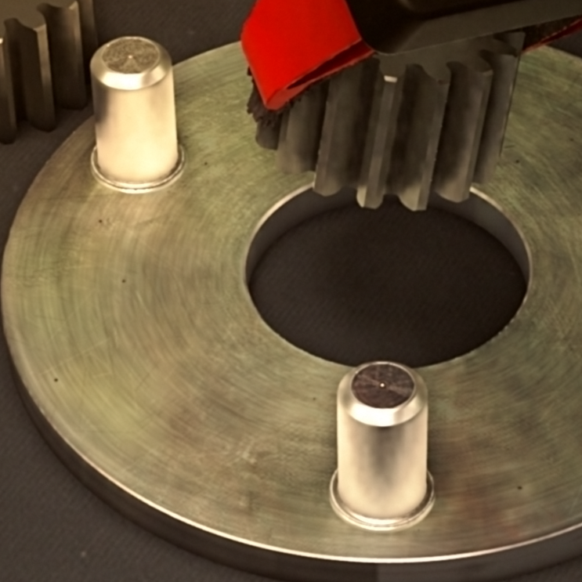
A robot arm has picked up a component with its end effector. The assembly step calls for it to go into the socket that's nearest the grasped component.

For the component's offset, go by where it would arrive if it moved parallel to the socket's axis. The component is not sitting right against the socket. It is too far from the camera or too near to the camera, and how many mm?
Too near to the camera, by 2.0 mm.
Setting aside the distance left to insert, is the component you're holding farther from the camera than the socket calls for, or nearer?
Nearer
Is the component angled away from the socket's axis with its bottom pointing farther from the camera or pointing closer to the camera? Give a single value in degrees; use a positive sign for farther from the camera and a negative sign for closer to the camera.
-10
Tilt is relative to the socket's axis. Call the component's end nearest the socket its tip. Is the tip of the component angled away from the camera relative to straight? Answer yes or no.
no
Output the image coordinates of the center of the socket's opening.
[387, 265]
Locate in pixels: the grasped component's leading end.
[376, 142]
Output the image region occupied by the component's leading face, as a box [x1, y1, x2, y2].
[254, 77, 498, 212]
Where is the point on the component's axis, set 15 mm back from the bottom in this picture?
[390, 67]
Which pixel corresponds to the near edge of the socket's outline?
[387, 368]
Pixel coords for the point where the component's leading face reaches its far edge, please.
[374, 78]
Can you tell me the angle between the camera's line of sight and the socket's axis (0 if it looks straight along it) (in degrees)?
46 deg
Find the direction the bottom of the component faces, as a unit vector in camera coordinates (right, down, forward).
[-0.15, 0.81, 0.57]
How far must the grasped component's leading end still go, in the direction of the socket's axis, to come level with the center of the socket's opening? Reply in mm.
31.1 mm
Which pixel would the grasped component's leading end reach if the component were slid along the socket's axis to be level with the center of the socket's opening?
[376, 273]
